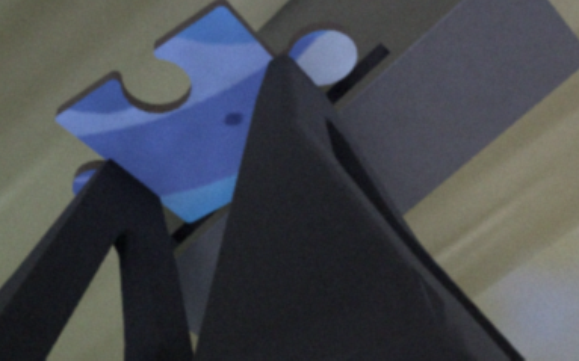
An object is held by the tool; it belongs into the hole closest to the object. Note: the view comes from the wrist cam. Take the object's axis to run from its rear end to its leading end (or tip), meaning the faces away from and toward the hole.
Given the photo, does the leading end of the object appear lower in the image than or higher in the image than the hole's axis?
Lower
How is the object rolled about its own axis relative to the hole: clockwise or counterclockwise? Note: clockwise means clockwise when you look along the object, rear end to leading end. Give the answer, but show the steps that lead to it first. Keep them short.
Across its leading end, its midline runs from (188, 219) to (346, 134)
Matched to the hole, that would run from (191, 236) to (340, 119)
So it's rolled about 15° clockwise
=> Clockwise
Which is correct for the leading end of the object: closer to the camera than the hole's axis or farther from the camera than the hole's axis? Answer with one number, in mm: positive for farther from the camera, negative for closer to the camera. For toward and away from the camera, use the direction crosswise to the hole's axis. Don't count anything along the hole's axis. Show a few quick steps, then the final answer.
Leading end at (263, 179), hole at (272, 150)
Gap along the axis ≈ 5.2 mm
Pushed straight in, it lands at (280, 193)
Its miss has a component of 33.2 px closer to the camera
Scale that way ≈ 2.28 px/mm
Offset = 33.2 / 2.28 = 14.6 mm
=> -14.6
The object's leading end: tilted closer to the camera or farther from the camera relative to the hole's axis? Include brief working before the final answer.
If it were straight, the object would be seen about 61° from end-on
It's seen about 51° from end-on
Its rear end leans 61 - 51 = 10° closer to the camera, so its leading end points farther from the camera
=> Farther
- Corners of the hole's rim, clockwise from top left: (169, 236), (380, 42), (390, 52), (171, 252)
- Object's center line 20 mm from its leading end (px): (202, 124)
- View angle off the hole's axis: 62 degrees
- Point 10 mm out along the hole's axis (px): (242, 124)
